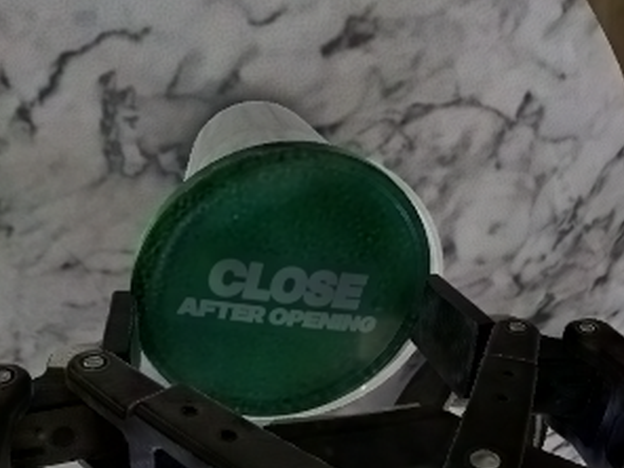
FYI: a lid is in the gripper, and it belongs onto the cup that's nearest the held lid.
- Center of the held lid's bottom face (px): (282, 288)
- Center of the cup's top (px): (292, 306)
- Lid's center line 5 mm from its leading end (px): (286, 297)
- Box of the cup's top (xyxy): [131, 151, 444, 421]
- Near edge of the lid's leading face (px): (243, 148)
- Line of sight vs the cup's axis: 35.2 degrees
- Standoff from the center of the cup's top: 3 mm
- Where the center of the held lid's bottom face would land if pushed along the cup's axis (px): (281, 282)
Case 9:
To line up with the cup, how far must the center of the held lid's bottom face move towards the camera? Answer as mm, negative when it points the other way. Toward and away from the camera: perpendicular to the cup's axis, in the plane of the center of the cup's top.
-9
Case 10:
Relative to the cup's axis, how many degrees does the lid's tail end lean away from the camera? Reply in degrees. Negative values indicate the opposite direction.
-1.0
